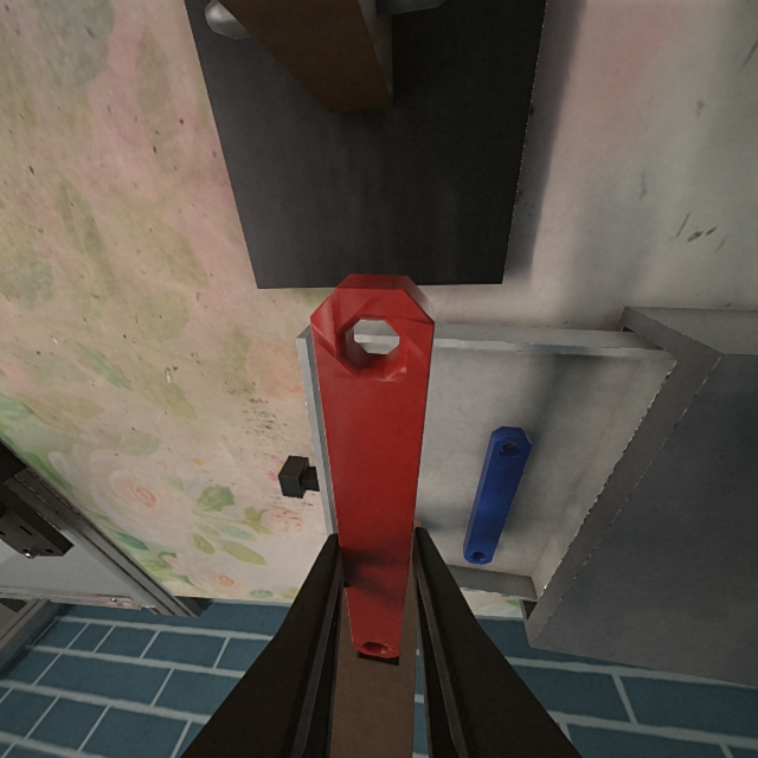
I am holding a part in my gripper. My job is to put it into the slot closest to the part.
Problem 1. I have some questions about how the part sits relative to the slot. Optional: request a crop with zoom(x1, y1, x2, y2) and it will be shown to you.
zoom(270, 550, 460, 740)
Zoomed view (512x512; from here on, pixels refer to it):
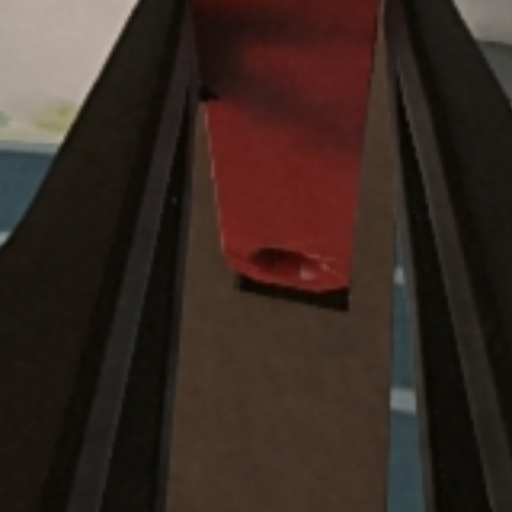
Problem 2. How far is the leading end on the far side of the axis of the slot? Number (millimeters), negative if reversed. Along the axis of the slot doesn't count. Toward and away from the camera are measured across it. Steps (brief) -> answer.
Leading end at [290, 250], slot at [294, 264]
Gap along the axis ≈ 27.3 mm
Pushed straight in, it lands at [291, 310]
Its miss has a component of 45.6 px to the near side
Scale that way ≈ 7.07 px/mm
Offset = 45.6 / 7.07 = 6.4 mm
=> -6.4
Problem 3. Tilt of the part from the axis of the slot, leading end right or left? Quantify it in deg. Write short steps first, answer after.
Leading end at [290, 250]
50 mm back along its center line: [289, 112]
If it were straight, that would be at [287, 100]
The difference has a component of 1.7 px right
At about 7.53 px/mm, that's 1.7 / 7.53 = 0.2 mm
Its rear end leans asin(0.2 / 50) = 0° that way
=> 0°
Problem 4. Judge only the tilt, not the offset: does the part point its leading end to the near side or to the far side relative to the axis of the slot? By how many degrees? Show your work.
If it were straight, the part would be seen about 17° from end-on
It's seen about 16° from end-on
Its rear end leans 17 - 16 = 1° to the near side, so its leading end points to the far side
=> 1° to the far side
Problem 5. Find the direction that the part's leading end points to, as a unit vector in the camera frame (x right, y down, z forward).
[0.00, 0.85, 0.53]
